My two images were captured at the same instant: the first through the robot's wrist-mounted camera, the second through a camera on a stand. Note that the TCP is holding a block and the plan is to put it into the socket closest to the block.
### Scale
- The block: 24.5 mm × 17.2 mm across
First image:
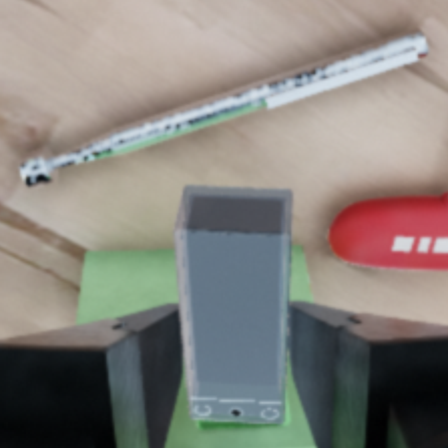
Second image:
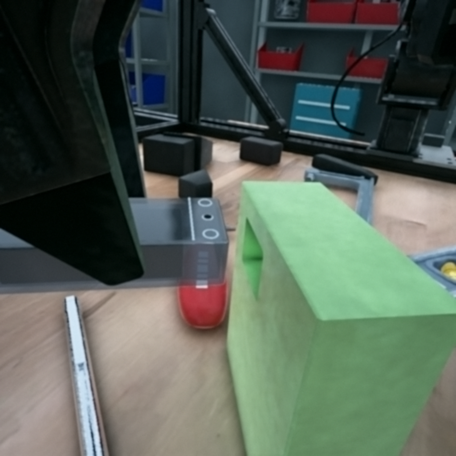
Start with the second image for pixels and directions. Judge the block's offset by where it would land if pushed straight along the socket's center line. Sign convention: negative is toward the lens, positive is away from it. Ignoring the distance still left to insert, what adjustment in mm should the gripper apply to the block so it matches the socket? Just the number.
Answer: 5
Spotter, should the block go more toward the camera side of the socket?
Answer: No
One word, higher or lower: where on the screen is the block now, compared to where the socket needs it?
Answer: higher
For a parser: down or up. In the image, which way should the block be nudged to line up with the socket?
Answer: down
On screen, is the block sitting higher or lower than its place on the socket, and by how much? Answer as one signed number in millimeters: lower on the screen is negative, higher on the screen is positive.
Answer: +6 mm
